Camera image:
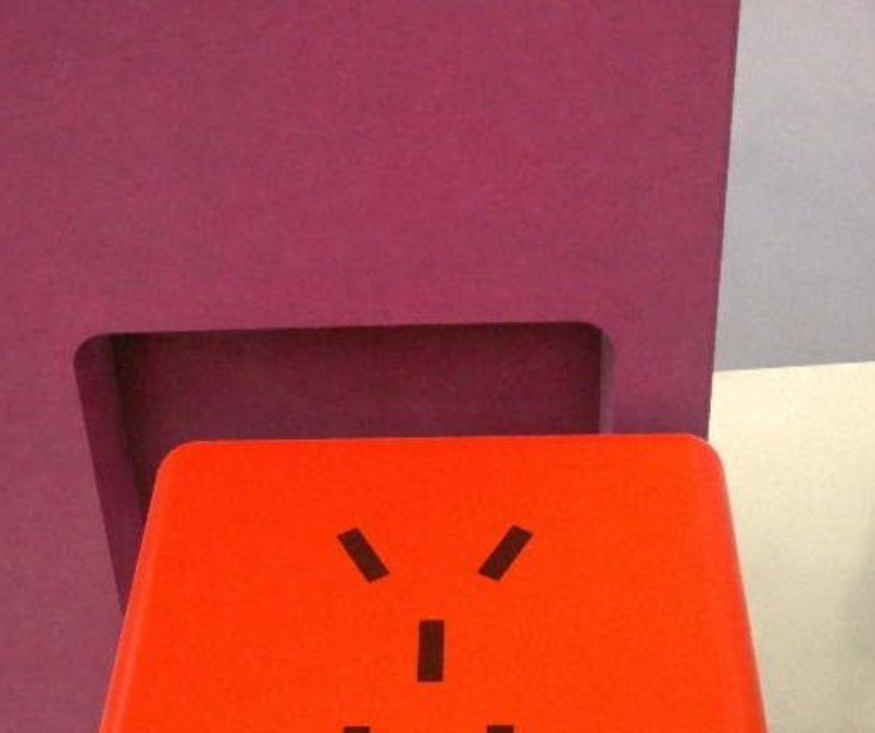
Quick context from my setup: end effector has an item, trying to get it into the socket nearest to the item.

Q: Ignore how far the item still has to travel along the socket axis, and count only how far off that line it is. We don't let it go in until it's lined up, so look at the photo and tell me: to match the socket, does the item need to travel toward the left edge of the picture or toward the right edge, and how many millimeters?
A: Toward the left edge, 11 mm
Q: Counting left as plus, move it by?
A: 11 mm
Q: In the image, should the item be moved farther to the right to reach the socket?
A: No
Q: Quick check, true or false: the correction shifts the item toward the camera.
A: True
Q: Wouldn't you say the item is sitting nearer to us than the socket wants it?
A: No
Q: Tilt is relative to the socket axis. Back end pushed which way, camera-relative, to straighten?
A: Toward the camera.
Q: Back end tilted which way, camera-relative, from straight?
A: Away from the camera.
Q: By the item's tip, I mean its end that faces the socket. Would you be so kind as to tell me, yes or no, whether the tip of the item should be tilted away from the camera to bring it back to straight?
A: Yes
